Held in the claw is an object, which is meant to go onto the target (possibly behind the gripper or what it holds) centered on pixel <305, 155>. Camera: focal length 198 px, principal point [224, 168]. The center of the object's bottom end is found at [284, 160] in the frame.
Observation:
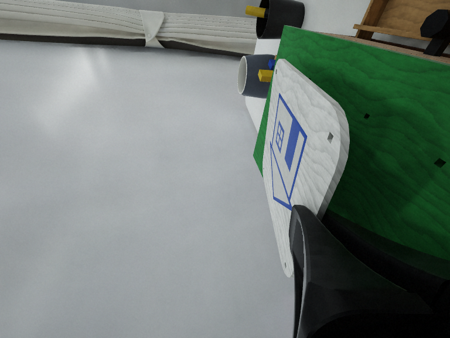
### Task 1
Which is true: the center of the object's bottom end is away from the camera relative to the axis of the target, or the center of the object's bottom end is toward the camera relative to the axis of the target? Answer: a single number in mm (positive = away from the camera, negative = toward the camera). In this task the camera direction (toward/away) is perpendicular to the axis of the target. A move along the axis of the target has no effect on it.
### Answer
-14
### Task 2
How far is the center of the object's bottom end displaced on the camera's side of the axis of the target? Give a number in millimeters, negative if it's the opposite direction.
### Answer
14
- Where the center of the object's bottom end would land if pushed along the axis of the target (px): [315, 160]
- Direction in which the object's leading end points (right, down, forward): [1.00, -0.01, -0.02]
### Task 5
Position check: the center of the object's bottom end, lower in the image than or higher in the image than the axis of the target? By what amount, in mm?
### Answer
Lower, 5 mm
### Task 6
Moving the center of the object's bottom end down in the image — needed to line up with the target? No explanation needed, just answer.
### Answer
No
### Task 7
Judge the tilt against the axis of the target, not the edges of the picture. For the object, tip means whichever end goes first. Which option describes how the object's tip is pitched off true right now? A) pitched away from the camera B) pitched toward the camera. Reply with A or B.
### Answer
B
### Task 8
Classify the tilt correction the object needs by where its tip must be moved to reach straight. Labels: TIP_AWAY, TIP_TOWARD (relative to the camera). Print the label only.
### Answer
TIP_AWAY
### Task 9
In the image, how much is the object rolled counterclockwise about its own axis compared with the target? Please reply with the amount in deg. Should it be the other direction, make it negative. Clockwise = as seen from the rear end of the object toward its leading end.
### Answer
2
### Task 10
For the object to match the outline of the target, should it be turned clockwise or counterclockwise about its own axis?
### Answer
Clockwise
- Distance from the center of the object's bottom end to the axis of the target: 14 mm
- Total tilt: 12°
